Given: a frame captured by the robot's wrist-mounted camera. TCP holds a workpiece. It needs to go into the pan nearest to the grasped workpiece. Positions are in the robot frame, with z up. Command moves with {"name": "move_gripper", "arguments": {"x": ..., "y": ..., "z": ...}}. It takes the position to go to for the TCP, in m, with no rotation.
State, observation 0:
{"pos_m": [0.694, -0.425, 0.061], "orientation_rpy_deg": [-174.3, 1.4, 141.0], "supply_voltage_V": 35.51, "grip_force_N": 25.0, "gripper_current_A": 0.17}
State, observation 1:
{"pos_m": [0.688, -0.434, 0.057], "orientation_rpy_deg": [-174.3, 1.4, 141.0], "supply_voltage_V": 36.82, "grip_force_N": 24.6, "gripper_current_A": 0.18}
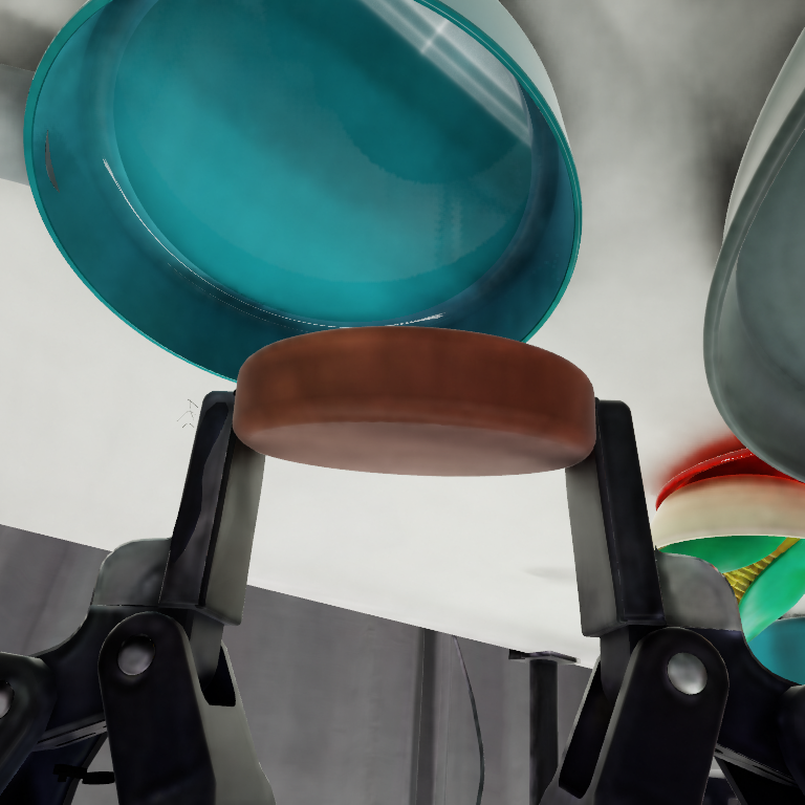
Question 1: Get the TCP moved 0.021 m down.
{"name": "move_gripper", "arguments": {"x": 0.688, "y": -0.434, "z": 0.036}}

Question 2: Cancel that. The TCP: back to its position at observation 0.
{"name": "move_gripper", "arguments": {"x": 0.694, "y": -0.425, "z": 0.061}}

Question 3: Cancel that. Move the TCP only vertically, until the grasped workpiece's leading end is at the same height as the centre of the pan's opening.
{"name": "move_gripper", "arguments": {"x": 0.688, "y": -0.434, "z": 0.025}}
